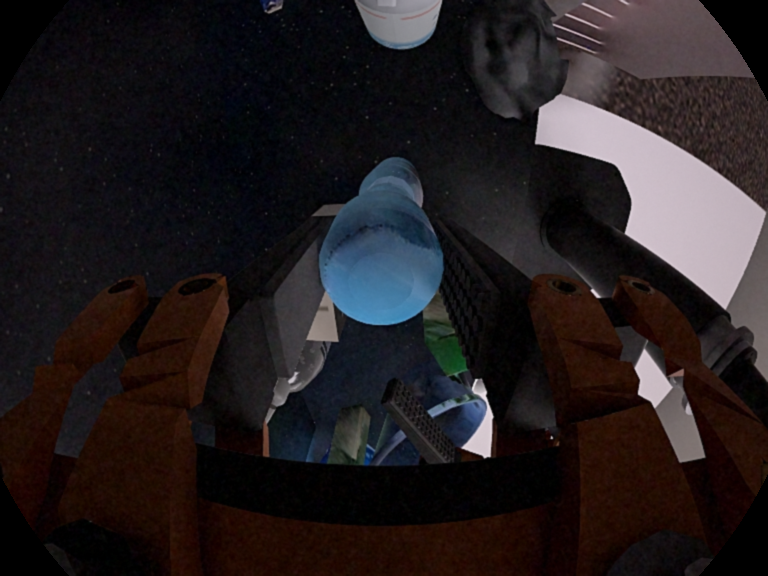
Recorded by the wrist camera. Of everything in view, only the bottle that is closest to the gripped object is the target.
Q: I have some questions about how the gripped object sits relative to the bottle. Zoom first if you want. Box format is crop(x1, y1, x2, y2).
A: crop(330, 150, 520, 340)
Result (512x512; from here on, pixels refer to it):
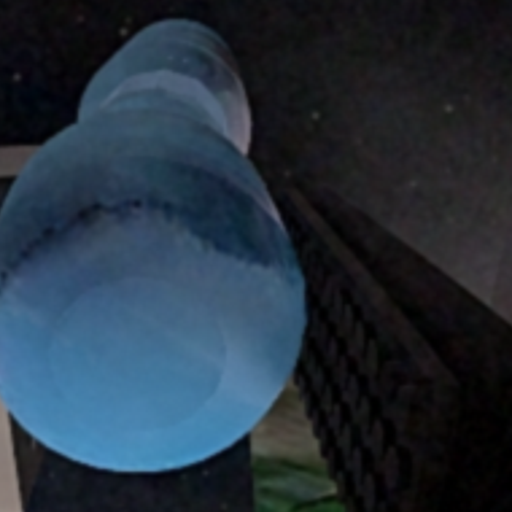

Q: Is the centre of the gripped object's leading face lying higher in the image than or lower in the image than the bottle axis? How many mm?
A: Higher, 3.8 mm

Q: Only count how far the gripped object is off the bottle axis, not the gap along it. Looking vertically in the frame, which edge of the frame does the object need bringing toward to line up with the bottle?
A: The bottom edge

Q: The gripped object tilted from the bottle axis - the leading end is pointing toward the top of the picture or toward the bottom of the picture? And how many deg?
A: Up, 1°

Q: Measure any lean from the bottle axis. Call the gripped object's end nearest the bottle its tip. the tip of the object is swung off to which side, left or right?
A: left
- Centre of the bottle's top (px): [153, 163]
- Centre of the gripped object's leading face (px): [138, 244]
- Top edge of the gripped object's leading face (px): [138, 108]
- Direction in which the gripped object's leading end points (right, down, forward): [0.00, -0.50, 0.86]
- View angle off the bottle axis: 15°
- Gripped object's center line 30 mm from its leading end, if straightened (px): [113, 342]
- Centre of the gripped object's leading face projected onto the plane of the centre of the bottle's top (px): [164, 146]
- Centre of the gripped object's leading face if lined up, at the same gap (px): [123, 268]
